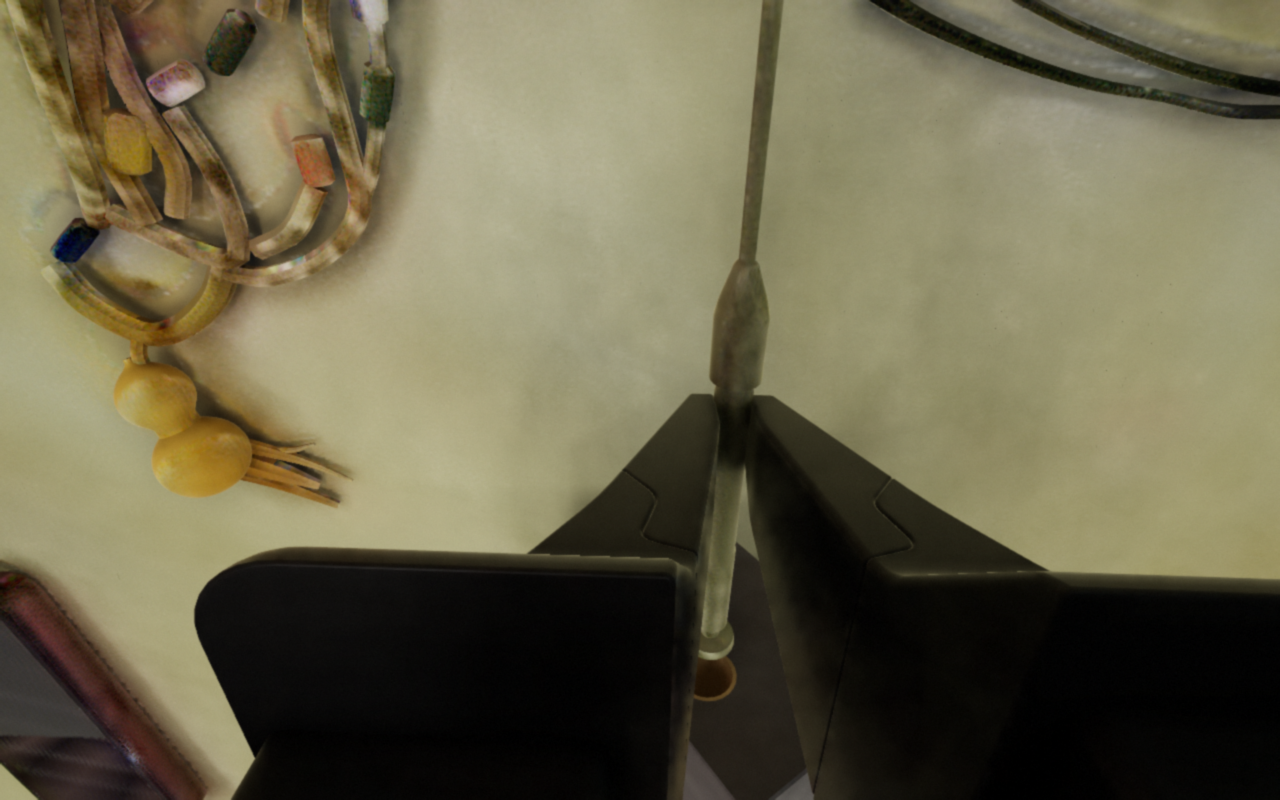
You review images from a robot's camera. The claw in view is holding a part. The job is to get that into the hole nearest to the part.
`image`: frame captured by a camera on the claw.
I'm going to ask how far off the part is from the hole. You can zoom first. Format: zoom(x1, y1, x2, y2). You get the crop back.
zoom(540, 450, 830, 740)
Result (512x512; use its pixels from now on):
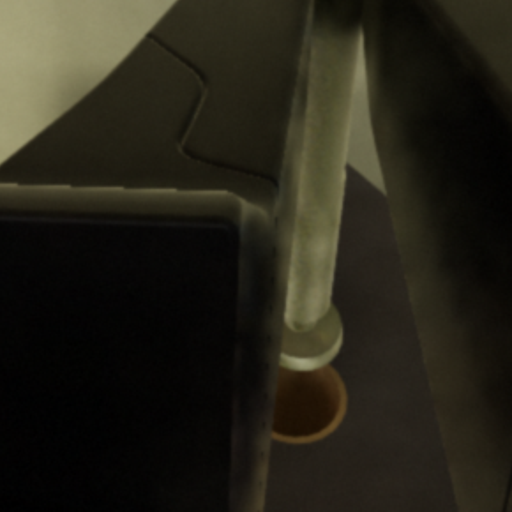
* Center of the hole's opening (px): (292, 394)
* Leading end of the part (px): (298, 340)
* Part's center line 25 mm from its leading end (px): (311, 207)
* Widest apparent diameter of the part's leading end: 83 px
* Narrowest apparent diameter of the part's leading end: 71 px
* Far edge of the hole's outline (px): (295, 354)
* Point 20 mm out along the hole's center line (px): (301, 289)
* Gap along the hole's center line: 12 mm
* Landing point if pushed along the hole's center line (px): (292, 404)

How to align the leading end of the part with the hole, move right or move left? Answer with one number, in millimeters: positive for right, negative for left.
0

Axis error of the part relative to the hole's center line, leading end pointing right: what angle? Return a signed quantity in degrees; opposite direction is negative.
0

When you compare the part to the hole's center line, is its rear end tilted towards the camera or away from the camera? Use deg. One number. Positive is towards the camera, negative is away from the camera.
5

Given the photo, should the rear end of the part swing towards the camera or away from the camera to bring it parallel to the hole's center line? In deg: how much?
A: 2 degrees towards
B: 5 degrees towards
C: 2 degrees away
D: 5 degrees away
D

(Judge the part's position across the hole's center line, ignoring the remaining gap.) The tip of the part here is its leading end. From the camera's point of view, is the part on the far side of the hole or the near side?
The near side

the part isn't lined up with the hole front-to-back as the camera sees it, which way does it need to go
back, away from the camera
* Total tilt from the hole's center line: 5 degrees
